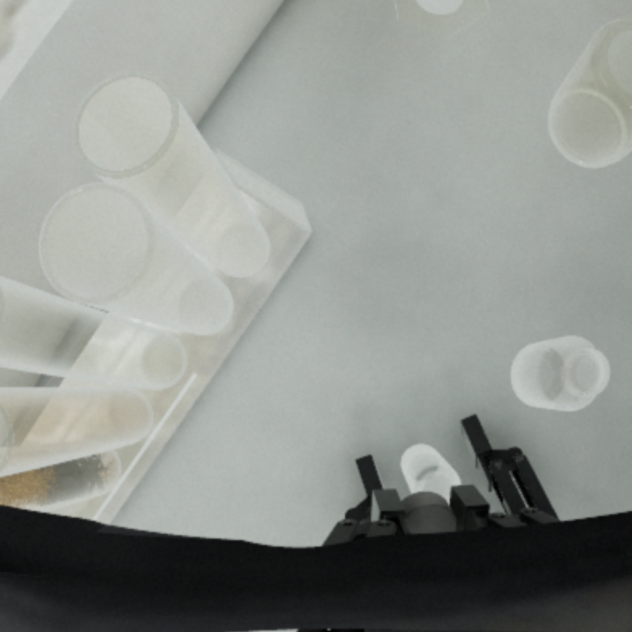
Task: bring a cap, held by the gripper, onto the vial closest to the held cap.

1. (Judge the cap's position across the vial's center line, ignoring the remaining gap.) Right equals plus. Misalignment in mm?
-9.9 mm

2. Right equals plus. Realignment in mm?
9.9 mm

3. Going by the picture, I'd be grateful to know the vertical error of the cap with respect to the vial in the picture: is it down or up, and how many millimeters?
Down, 2.4 mm

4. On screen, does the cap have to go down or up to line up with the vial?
Up

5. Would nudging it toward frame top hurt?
No

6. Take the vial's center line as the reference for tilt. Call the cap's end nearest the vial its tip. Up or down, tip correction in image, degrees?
Down 13°

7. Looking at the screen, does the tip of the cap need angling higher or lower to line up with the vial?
Lower

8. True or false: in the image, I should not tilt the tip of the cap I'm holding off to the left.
True

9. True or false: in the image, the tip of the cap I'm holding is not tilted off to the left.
False

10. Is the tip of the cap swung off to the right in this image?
No.
